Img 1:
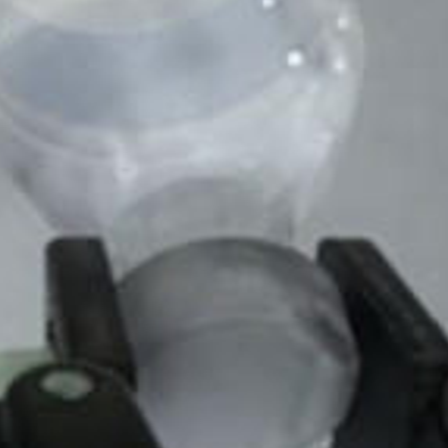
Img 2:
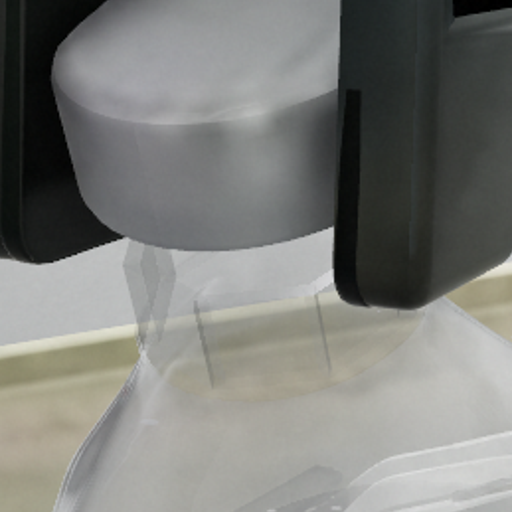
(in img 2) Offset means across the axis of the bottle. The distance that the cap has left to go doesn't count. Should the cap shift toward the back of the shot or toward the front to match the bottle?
Toward the front
